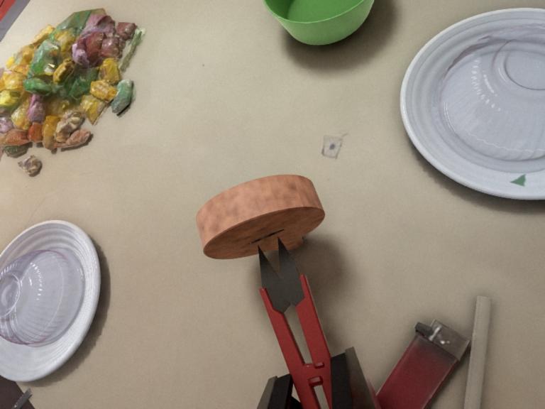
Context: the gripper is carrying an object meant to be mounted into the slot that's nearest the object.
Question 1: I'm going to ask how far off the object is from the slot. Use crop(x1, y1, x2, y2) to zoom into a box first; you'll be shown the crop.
crop(190, 200, 360, 370)
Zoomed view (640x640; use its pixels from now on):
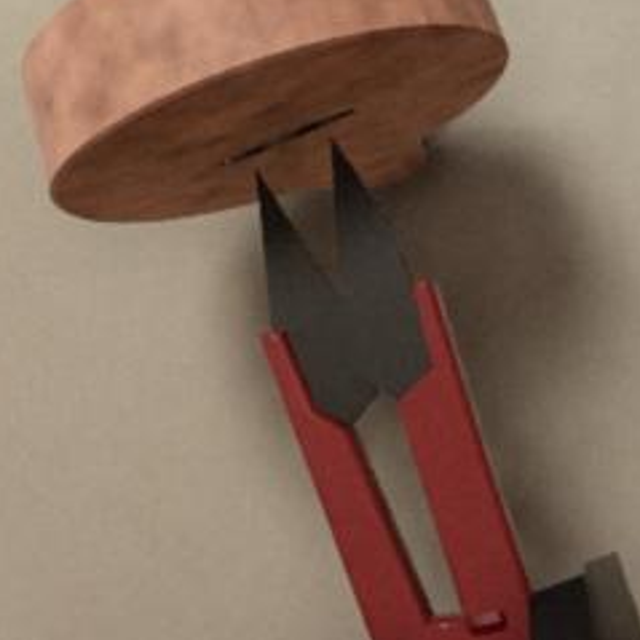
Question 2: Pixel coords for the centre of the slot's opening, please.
(286, 138)
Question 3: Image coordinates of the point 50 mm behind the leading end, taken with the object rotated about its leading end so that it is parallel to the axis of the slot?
(411, 518)
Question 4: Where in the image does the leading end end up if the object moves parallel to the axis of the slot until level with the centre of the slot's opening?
(287, 132)
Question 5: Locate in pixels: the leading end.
(293, 152)
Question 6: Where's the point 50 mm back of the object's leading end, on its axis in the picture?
(416, 516)
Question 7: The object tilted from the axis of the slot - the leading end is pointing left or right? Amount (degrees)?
Left, 1°
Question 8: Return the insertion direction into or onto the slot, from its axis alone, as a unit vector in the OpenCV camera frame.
[-0.30, -0.88, 0.36]
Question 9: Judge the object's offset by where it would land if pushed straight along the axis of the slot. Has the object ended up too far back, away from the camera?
No
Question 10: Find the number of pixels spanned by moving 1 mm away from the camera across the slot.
1.9
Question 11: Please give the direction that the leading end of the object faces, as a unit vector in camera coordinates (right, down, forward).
[-0.32, -0.88, 0.34]
